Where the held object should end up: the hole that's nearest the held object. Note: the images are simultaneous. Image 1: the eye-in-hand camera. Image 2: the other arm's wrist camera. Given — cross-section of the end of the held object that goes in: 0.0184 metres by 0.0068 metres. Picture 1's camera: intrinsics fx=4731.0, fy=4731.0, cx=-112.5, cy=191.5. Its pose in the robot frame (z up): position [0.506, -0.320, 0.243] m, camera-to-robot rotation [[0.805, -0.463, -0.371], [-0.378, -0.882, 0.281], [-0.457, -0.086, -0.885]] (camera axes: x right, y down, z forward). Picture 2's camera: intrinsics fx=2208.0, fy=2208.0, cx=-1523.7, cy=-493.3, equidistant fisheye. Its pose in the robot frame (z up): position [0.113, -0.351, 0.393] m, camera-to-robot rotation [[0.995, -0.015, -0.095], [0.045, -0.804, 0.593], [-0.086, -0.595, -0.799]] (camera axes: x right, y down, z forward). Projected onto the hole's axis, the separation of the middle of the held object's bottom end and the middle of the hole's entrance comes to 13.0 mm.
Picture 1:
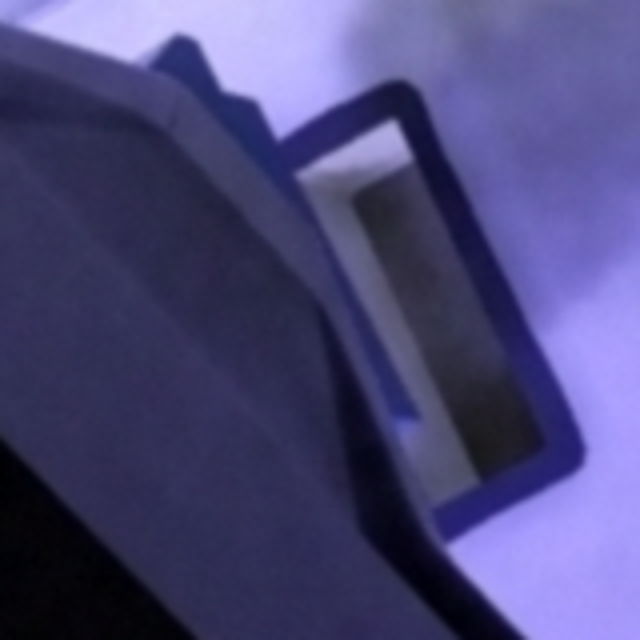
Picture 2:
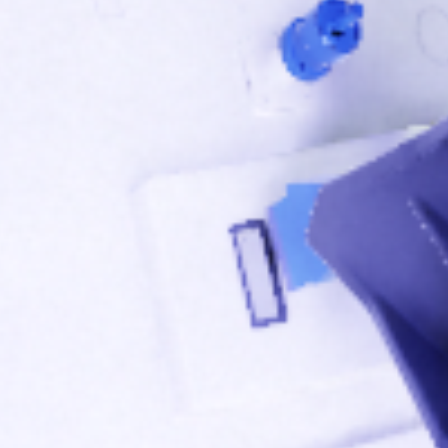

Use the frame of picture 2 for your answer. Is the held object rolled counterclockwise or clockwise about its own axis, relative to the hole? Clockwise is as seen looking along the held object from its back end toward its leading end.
counterclockwise

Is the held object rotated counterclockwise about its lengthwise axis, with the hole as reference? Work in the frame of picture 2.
yes

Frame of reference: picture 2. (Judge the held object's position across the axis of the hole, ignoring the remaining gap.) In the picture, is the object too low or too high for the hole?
It's too high in the picture.

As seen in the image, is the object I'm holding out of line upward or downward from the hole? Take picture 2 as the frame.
upward

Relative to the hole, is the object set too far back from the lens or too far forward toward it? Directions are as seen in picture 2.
Too far forward toward the lens, 1 mm.

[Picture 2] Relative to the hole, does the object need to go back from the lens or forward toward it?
Back from the lens, 1 mm.

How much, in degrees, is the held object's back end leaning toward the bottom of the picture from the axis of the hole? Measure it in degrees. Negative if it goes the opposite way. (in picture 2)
1
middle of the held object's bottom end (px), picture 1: x=282, y=291
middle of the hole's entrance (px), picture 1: x=409, y=311
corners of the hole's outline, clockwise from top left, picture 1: x=272, y=178, x=394, y=111, x=550, y=447, x=424, y=512
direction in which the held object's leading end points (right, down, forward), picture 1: [0.45, 0.08, 0.89]
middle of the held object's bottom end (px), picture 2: x=288, y=248
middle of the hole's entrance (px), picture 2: x=258, y=273
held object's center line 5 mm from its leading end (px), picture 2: x=302, y=239
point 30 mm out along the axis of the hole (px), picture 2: x=342, y=220
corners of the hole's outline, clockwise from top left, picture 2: x=235, y=231, x=261, y=226, x=281, y=314, x=255, y=320
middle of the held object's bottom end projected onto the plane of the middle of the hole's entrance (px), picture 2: x=252, y=270
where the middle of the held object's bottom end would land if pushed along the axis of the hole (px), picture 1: x=378, y=308
